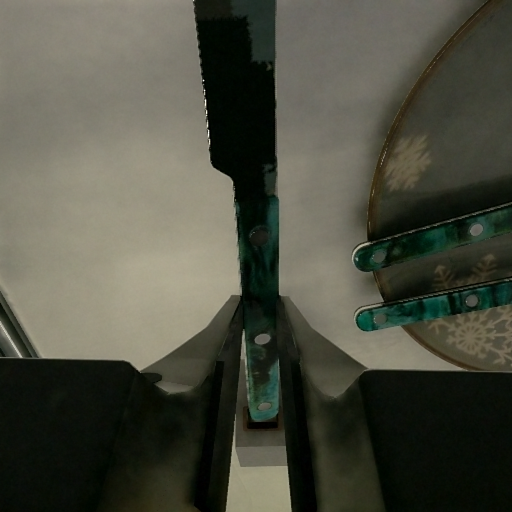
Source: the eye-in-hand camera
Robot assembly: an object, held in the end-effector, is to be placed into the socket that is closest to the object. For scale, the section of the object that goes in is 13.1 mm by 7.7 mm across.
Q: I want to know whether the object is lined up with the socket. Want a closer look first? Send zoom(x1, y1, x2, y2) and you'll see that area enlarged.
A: zoom(190, 340, 300, 450)
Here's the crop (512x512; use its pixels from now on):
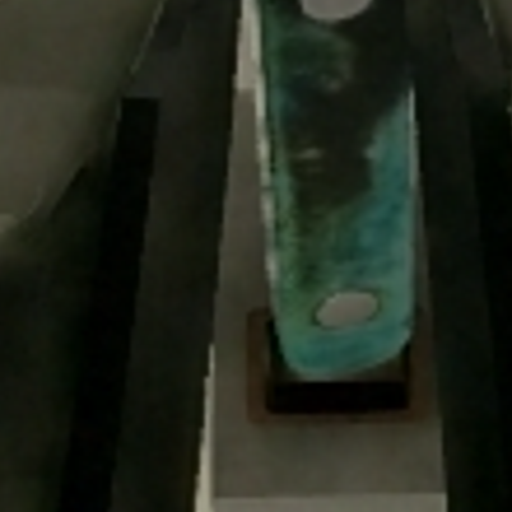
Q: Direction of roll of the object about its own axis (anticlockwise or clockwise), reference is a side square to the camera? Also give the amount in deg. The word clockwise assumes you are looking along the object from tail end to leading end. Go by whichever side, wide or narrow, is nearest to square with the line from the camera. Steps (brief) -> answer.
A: Across its leading end, its midline runs from (300, 351) to (381, 334)
Square to the camera, that would run from (299, 344) to (382, 341)
So it's rolled about 10° anticlockwise
=> 10° anticlockwise
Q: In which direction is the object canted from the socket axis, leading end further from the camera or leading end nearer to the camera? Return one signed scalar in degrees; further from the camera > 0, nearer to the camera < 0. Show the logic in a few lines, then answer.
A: Leading end at (341, 343)
30 mm back along its center line: (335, 169)
If it were straight, that would be at (337, 240)
The difference has a component of 73.7 px further from the camera
At about 11.06 px/mm, that's 73.7 / 11.06 = 6.7 mm
Its tail end leans asin(6.7 / 30) = 13° that way, so its leading end points nearer to the camera
=> -13
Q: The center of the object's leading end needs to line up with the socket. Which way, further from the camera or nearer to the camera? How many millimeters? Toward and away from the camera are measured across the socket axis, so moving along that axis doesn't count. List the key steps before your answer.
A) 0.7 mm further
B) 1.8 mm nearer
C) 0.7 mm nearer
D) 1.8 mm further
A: Leading end at (341, 343), socket at (337, 363)
Gap along the axis ≈ 0.9 mm
Pushed straight in, it lands at (341, 345)
Its miss has a component of 18.0 px further from the camera
Scale that way ≈ 10.28 px/mm
Offset = 18.0 / 10.28 = 1.8 mm
=> B
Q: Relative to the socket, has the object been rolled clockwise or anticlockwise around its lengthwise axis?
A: Anticlockwise
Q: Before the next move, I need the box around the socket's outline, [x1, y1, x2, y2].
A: [262, 314, 413, 415]
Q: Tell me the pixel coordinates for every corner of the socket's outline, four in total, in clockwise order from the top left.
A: (262, 318), (408, 314), (413, 411), (263, 415)
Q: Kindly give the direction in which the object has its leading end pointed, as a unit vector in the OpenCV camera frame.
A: [0.03, 0.77, 0.64]
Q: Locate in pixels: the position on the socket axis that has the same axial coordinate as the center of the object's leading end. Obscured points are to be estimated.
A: (336, 361)
